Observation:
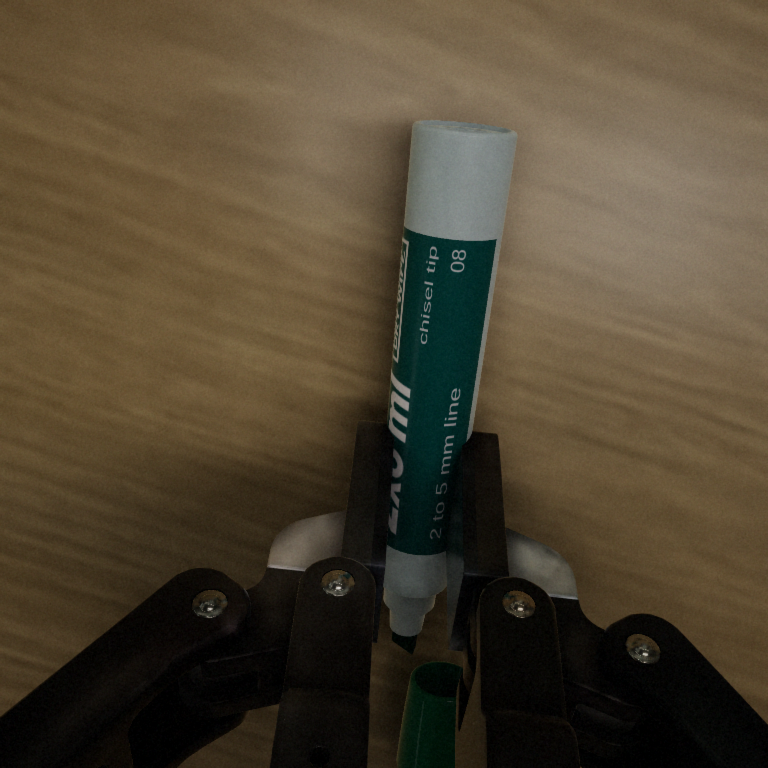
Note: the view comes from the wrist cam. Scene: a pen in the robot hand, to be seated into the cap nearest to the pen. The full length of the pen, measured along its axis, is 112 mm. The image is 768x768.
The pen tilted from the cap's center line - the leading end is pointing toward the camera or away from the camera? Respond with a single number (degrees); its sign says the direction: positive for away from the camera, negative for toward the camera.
8
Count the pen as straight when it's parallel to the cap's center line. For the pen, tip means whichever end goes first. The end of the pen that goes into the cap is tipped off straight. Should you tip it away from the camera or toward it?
toward
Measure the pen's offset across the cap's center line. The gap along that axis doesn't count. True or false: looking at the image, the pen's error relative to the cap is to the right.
False
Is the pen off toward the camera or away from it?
toward
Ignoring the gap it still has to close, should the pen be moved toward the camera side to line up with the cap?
No
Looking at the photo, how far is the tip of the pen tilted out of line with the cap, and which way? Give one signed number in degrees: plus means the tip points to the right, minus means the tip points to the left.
-2°
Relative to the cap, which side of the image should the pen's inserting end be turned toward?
Right
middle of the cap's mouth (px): (443, 679)
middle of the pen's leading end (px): (407, 648)
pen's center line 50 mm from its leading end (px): (431, 449)
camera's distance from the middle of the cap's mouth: 20.5 cm
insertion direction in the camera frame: [-0.07, 0.97, 0.24]
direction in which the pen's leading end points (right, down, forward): [-0.09, 0.92, 0.38]
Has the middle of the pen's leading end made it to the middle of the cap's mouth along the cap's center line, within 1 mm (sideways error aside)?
no
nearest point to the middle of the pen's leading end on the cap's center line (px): (447, 641)
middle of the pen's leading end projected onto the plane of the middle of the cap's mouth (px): (404, 687)
